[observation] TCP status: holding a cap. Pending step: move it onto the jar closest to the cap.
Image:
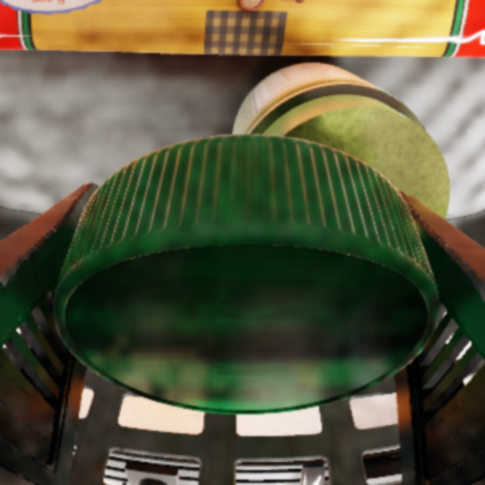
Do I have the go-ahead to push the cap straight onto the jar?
No. Swing the cap's rear end 5.8 degrees right and 17.6 degrees toward the camera, pivoting on its leading end. Shift the cap 26.7 mm right and 11.3 mm away from the camera. Then guide it straight on.
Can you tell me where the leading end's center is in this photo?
(246, 270)
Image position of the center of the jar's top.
(351, 214)
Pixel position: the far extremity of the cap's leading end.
(286, 342)
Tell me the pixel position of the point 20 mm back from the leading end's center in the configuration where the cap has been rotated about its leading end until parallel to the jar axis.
(247, 337)
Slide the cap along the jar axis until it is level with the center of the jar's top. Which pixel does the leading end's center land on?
(245, 207)
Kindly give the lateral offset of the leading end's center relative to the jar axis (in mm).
29.0 mm
